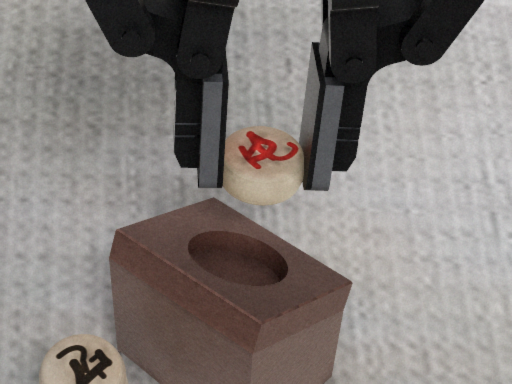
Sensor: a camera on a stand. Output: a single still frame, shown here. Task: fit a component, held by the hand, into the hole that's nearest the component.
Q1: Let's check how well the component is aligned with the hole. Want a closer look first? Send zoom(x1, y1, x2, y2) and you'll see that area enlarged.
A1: zoom(120, 140, 340, 360)
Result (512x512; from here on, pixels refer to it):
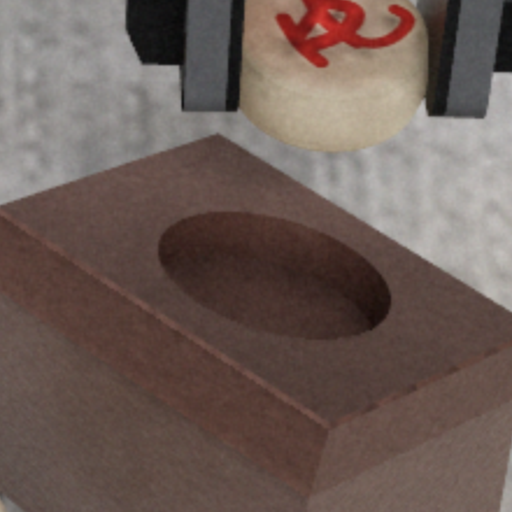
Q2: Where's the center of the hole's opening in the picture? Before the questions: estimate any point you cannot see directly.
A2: [275, 273]
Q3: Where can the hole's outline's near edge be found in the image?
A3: [258, 329]
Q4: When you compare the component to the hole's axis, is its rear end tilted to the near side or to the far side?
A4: near side
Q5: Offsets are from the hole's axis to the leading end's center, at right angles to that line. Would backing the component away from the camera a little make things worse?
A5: Yes
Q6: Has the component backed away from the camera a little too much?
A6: Yes
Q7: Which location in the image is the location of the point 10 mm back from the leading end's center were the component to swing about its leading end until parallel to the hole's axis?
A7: [345, 21]
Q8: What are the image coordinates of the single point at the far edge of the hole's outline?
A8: [290, 220]
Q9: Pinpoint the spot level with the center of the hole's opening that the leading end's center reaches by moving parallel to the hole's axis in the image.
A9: [276, 262]
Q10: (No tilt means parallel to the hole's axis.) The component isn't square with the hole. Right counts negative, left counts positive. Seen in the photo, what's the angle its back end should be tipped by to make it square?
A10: -7.0°
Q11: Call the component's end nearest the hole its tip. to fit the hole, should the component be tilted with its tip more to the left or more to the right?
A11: left
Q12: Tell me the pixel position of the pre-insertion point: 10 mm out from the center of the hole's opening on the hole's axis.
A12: [294, 205]
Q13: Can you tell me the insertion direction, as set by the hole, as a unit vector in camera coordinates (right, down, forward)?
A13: [-0.25, 0.87, 0.43]
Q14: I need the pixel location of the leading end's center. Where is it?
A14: [325, 92]
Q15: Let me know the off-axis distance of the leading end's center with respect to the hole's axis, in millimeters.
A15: 2.9
